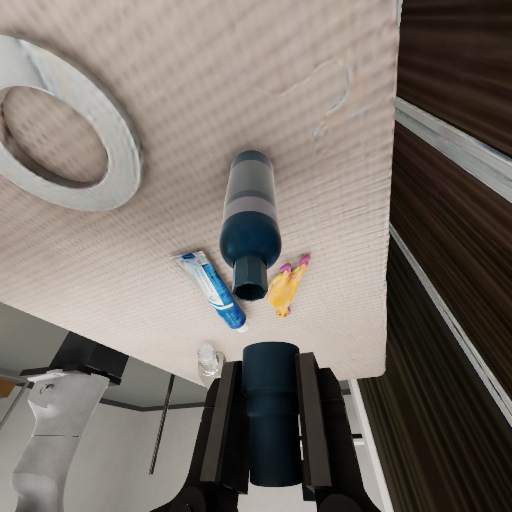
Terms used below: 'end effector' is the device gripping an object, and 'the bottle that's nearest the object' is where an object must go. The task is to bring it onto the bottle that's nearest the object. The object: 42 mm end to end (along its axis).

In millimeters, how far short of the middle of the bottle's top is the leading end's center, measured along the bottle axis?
28 mm
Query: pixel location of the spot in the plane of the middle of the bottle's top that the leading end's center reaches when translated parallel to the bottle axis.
(267, 294)
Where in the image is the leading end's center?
(270, 348)
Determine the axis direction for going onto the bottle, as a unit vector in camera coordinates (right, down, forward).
[-0.01, -0.74, 0.68]
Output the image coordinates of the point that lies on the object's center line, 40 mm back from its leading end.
(279, 475)
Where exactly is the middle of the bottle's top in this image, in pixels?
(249, 292)
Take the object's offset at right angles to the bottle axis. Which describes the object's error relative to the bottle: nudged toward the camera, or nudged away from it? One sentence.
It's nudged away from the camera.
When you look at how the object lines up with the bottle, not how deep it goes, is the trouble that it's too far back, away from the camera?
Yes
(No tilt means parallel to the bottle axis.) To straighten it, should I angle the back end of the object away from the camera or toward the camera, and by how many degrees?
Toward the camera, 5 degrees
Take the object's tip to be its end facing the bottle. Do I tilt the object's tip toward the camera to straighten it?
No.
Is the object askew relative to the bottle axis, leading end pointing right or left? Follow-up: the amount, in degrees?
left, 1°
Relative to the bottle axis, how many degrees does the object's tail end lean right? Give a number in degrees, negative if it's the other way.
1
